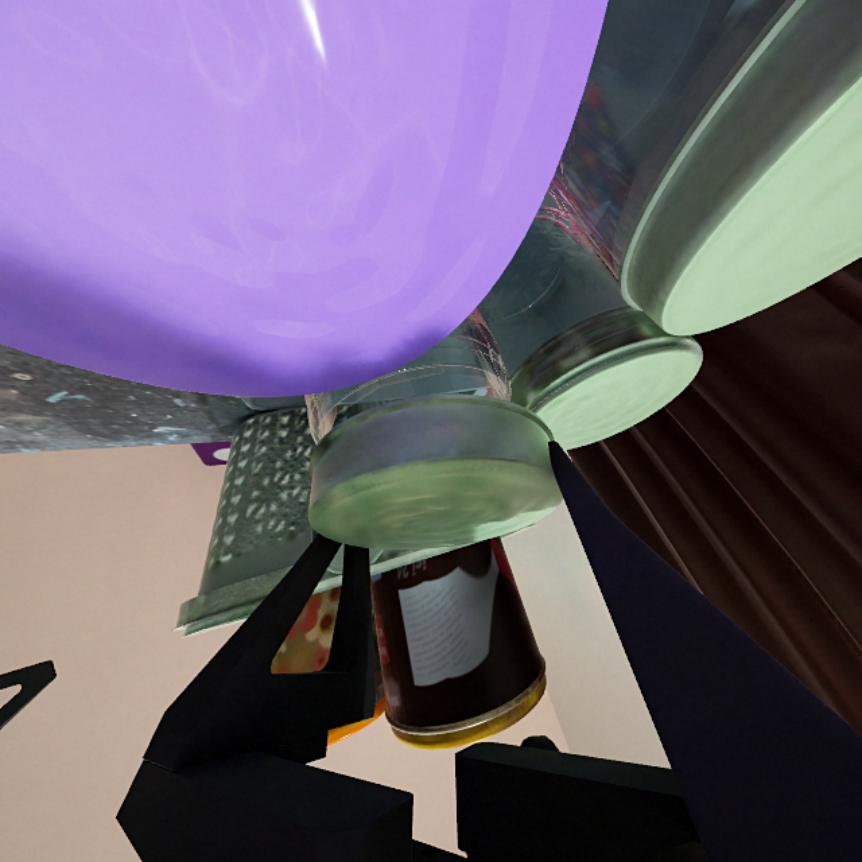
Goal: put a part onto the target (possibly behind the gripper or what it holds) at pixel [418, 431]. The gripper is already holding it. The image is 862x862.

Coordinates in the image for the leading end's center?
(434, 475)

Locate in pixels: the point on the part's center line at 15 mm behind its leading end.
(438, 509)

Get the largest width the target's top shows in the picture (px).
203 px

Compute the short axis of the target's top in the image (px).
91 px

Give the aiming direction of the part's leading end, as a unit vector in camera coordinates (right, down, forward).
[-0.10, -0.80, 0.59]

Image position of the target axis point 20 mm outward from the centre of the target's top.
(429, 471)

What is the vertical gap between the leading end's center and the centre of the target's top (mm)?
22.2 mm

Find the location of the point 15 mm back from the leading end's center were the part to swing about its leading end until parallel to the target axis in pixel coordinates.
(444, 510)

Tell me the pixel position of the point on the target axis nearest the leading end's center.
(431, 476)

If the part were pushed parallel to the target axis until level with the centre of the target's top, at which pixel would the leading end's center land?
(422, 429)

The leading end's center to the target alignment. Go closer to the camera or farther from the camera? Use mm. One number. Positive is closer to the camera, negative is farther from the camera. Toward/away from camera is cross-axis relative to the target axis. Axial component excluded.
-0.5

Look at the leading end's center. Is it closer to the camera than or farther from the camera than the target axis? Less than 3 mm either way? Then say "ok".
ok

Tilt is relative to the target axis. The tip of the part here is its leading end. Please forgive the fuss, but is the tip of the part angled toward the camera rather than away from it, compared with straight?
No

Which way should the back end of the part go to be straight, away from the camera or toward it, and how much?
Away from the camera, 11 degrees.

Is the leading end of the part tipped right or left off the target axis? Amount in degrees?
Right, 8°
